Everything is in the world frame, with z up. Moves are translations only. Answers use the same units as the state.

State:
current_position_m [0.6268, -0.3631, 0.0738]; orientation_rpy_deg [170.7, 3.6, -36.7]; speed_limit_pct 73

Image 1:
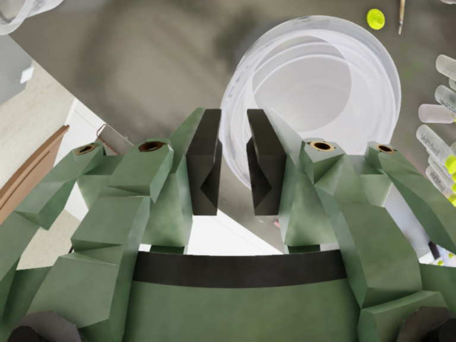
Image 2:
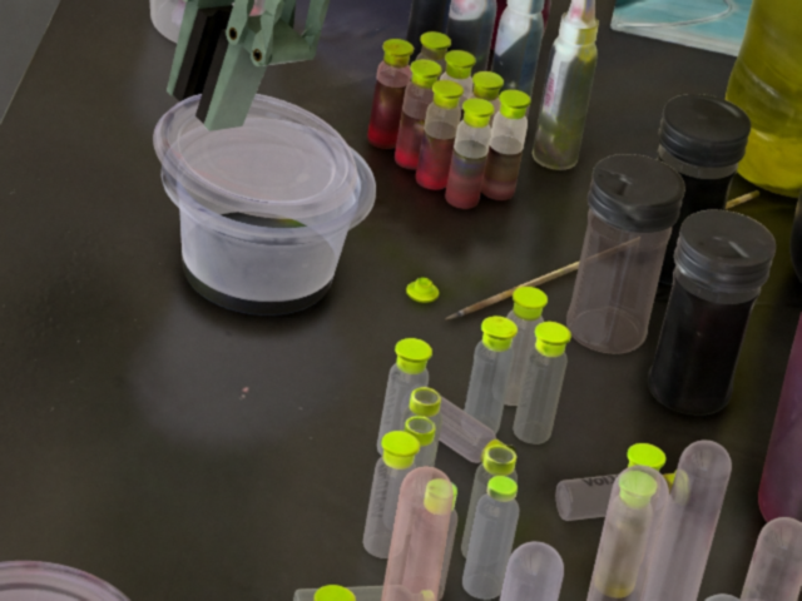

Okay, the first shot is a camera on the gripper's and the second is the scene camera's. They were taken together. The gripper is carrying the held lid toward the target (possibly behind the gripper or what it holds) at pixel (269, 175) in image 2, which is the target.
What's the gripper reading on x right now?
0.6268
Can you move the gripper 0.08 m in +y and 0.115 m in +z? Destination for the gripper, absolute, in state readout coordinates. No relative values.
[0.6268, -0.2831, 0.1888]
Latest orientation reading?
[170.7, 3.6, -36.7]
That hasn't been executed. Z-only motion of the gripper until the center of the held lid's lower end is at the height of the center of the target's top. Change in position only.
[0.0000, 0.0000, -0.0084]
